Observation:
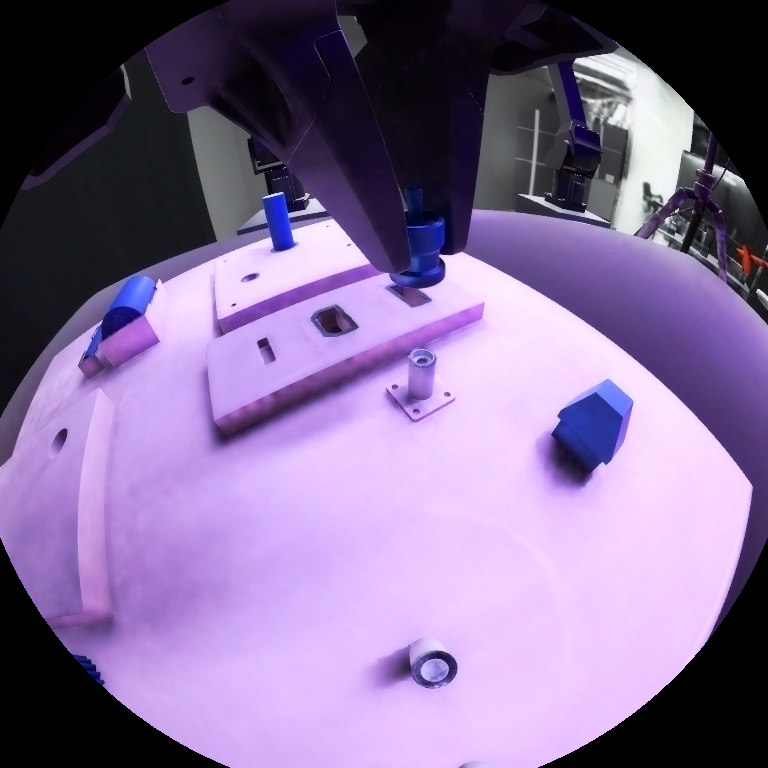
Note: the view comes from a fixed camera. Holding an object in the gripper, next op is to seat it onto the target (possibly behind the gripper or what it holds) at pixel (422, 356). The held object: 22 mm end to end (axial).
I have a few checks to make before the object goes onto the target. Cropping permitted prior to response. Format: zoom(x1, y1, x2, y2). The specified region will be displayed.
zoom(270, 140, 540, 410)
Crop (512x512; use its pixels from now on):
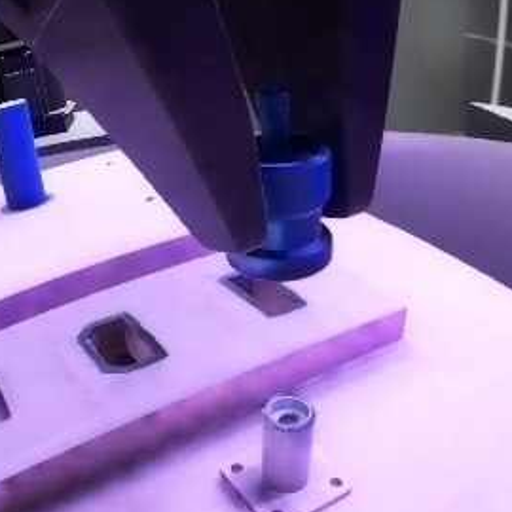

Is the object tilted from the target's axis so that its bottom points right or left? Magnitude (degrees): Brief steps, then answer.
Bottom at (279, 255)
20 mm back along its center line: (273, 107)
If it were straight, that would be at (278, 104)
The difference has a component of 4.7 px left
At about 9.0 px/mm, that's 4.7 / 9.0 = 0.5 mm
Its top leans asin(0.5 / 20) = 1° that way, so its bottom points right
Answer: Right, 1°

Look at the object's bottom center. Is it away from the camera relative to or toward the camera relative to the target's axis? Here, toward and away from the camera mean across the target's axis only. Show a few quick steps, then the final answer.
Bottom at (279, 255), target at (289, 411)
Gap along the axis ≈ 24.8 mm
Pushed straight on, it lands at (277, 399)
Its miss has a component of 11.3 px away from the camera
Scale that way ≈ 4.25 px/mm
Offset = 11.3 / 4.25 = 2.7 mm
Answer: Away

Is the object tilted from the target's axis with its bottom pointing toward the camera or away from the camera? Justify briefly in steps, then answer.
Bottom at (279, 255)
20 mm back along its center line: (273, 107)
If it were straight, that would be at (278, 104)
The difference has a component of 2.5 px toward the camera
At about 1.42 px/mm, that's 2.5 / 1.42 = 1.8 mm
Its top leans asin(1.8 / 20) = 5° that way, so its bottom points away from the camera
Answer: Away
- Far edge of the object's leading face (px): (279, 230)
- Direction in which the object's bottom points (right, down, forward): [0.10, 0.61, 0.79]
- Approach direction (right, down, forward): [0.06, 0.68, 0.73]
